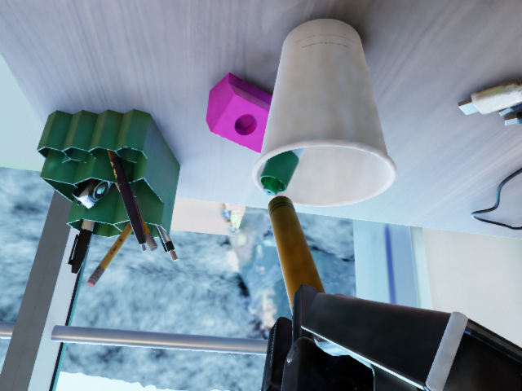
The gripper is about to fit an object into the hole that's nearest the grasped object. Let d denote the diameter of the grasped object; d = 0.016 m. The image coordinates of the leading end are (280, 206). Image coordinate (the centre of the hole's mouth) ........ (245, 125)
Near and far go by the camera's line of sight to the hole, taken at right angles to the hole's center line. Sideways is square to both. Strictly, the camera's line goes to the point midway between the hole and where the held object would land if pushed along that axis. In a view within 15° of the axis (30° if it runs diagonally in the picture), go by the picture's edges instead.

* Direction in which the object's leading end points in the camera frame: [-0.09, -0.44, 0.90]
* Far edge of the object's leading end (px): (285, 216)
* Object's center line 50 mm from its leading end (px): (293, 252)
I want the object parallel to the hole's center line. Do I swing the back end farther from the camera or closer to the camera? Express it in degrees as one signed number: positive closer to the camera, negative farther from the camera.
-16.8
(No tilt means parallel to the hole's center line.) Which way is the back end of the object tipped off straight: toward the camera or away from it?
The back end is tipped toward the camera.
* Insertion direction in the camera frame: [-0.30, -0.60, 0.74]
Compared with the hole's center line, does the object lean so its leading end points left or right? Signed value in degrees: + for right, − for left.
+5.3
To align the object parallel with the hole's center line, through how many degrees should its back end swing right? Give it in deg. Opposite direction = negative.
+5.3
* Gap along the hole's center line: 101.8 mm
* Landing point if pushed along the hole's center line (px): (238, 128)
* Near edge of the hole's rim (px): (240, 115)
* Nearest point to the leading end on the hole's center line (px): (290, 202)
